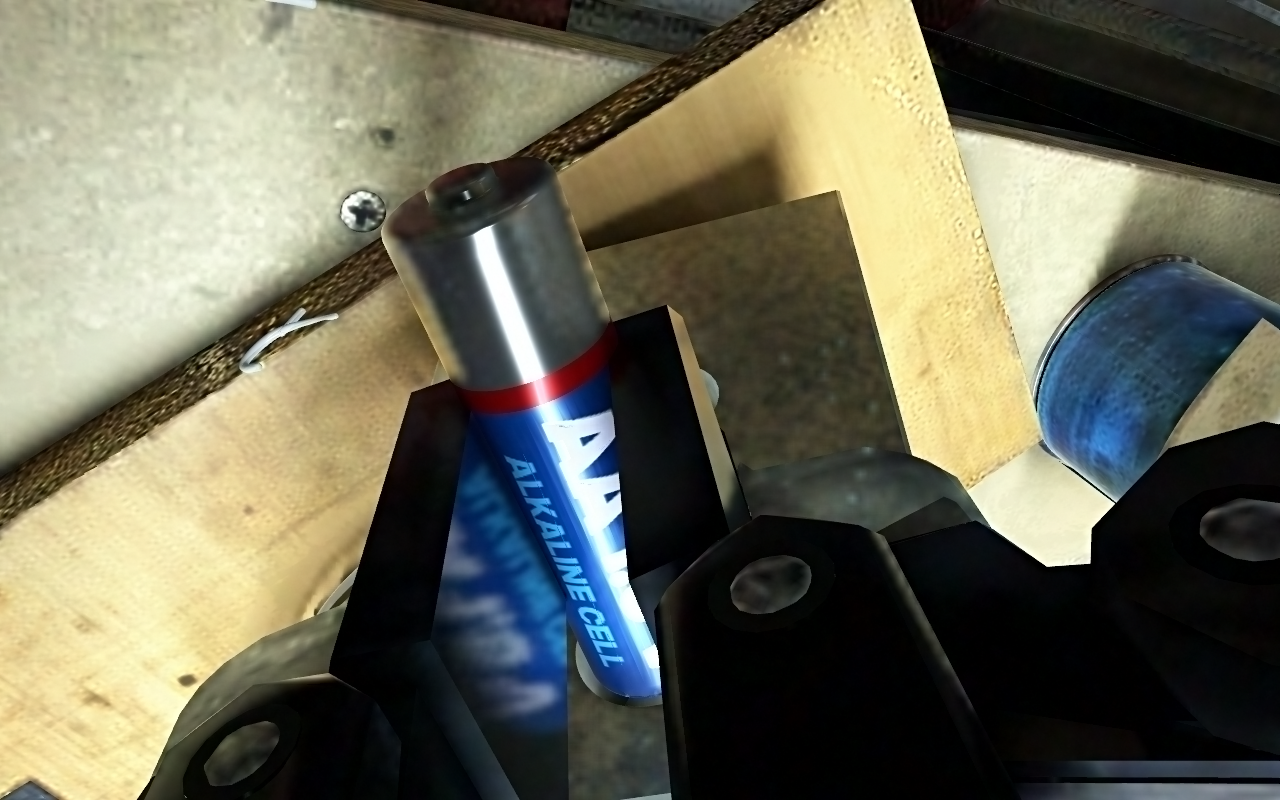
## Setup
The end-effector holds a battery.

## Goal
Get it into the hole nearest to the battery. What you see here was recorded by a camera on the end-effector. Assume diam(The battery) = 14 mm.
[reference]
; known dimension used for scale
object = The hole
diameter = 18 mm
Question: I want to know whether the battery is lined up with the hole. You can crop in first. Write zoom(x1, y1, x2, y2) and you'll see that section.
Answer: zoom(330, 10, 1120, 800)
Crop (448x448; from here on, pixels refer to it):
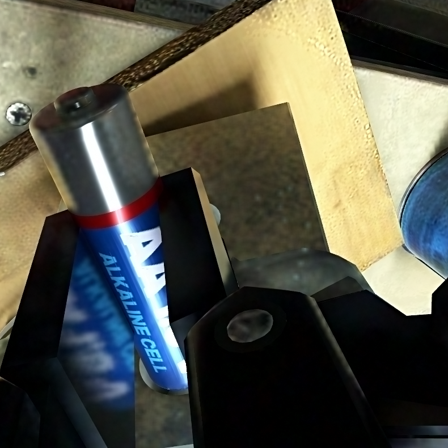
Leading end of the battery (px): [186, 360]
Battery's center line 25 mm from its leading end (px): [138, 247]
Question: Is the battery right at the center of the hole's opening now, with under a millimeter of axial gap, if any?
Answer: No
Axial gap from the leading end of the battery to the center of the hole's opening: 8.3 mm
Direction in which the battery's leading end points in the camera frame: [0.31, 0.81, 0.50]
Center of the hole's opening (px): [183, 354]
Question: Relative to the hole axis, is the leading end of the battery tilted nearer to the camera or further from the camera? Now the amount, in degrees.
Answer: 6 degrees nearer
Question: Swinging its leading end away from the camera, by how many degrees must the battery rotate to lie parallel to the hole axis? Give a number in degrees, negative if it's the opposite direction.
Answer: 6
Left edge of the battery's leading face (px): [149, 377]
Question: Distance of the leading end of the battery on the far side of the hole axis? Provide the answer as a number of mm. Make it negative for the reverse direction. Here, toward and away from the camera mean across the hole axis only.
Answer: -8.7
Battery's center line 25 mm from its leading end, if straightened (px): [140, 257]
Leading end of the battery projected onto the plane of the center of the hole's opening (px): [199, 388]
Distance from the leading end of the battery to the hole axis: 8.7 mm
